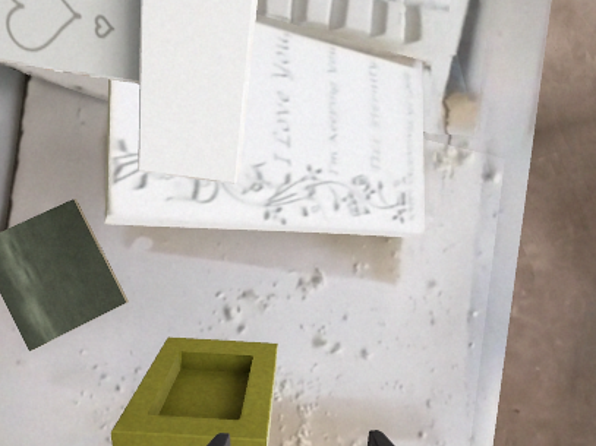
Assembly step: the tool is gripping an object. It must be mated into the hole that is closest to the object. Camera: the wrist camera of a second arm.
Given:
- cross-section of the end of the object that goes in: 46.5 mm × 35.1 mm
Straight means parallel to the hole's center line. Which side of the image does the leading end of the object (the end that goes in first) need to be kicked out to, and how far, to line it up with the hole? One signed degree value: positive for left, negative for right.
-5°
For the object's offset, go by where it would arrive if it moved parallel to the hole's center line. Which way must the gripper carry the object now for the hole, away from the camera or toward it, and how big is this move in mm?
Toward the camera, 2.7 mm.
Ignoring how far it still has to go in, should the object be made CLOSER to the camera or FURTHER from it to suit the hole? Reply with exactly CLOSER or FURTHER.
CLOSER
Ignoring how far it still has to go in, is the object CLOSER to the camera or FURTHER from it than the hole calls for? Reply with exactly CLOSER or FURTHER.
FURTHER
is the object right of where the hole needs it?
no
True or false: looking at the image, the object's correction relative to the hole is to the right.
True
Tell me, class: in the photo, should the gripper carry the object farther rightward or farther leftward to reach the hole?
It should carry it farther rightward.
